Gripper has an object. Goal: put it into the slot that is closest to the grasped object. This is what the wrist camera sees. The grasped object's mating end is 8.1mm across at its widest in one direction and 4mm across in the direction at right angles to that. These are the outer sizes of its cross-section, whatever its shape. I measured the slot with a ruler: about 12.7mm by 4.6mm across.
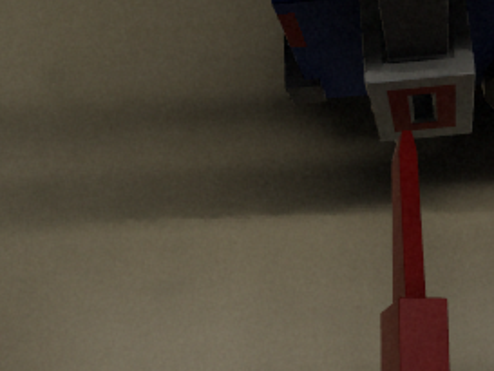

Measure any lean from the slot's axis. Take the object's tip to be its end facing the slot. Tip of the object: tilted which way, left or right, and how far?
3° to the right

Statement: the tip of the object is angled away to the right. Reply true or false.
true

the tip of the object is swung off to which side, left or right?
right

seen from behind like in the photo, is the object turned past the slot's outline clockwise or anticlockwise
clockwise

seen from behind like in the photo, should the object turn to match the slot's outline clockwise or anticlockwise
anticlockwise

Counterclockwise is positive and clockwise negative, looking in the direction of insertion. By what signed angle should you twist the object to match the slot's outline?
+16°

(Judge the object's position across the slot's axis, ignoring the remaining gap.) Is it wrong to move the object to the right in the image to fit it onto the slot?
No

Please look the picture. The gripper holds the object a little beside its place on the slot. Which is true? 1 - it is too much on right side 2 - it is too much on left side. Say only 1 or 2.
2

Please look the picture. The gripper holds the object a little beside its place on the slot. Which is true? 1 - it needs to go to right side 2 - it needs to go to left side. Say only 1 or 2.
1
